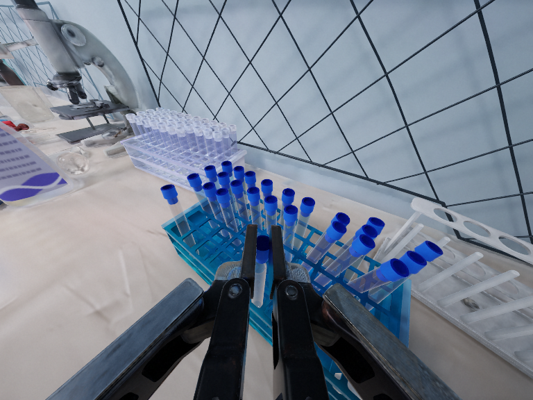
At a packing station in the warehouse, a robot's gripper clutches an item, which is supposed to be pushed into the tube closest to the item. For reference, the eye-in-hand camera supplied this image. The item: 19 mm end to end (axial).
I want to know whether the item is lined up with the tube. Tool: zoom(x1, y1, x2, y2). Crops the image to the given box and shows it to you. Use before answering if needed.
zoom(210, 200, 310, 300)
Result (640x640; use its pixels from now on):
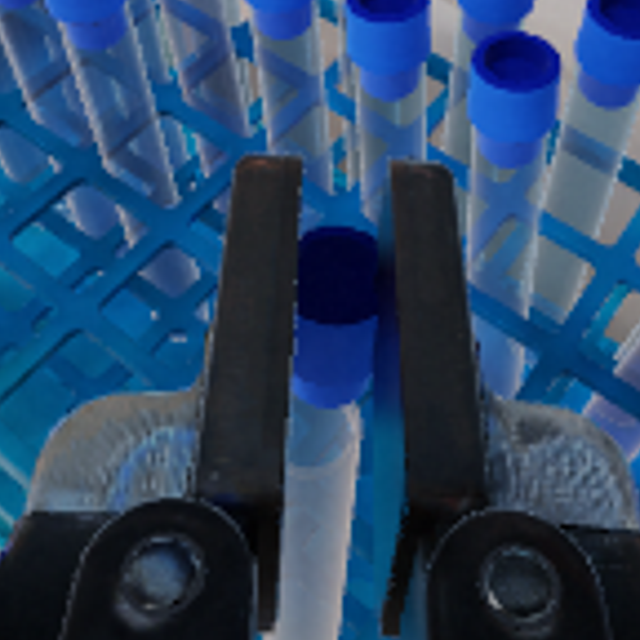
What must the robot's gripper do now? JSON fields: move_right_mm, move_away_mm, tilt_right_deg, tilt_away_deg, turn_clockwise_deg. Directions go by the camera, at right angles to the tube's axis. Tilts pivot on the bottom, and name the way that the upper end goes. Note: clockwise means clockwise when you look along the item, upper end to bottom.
{"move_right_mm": -1.8, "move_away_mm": -5.0, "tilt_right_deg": -1, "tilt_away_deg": -4, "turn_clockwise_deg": 0}
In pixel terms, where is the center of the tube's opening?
(310, 424)
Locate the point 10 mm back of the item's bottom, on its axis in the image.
(332, 322)
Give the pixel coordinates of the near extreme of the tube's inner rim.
(307, 468)
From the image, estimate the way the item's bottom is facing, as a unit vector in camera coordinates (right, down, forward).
[-0.06, 0.79, 0.61]
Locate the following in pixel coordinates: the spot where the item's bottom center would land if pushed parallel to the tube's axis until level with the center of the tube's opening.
(328, 383)
